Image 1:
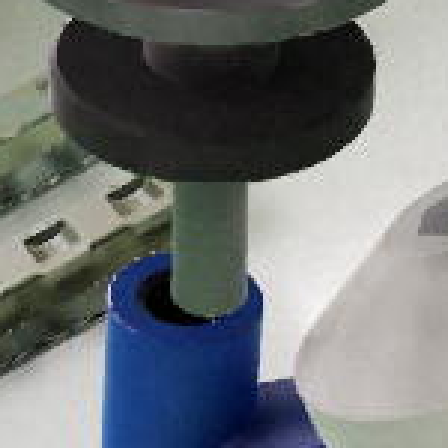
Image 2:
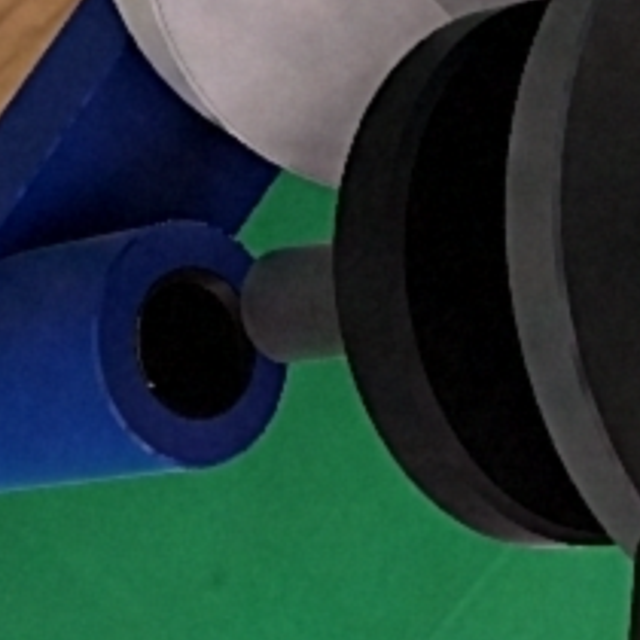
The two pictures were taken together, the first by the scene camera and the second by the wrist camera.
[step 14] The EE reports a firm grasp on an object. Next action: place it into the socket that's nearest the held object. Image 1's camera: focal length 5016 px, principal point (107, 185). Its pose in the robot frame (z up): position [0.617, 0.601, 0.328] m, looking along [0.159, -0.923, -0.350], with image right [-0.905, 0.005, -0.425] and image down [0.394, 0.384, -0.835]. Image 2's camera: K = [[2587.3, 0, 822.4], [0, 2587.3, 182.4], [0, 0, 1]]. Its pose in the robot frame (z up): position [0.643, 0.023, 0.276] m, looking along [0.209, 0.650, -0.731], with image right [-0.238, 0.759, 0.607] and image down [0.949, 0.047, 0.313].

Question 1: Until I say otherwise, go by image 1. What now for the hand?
Shift the object 0.0025 m left and 0.0047 m to the far side. Then guide it straight in.
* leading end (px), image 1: (209, 300)
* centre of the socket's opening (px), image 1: (186, 297)
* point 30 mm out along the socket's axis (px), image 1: (192, 65)
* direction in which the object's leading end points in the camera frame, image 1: [0.00, 0.84, 0.54]
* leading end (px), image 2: (279, 306)
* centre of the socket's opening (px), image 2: (195, 342)
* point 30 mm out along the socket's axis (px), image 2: (513, 302)
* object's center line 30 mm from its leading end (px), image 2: (591, 269)
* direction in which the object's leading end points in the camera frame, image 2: [-0.77, 0.11, 0.62]
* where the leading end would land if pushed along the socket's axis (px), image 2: (249, 310)
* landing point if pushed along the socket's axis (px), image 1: (208, 324)
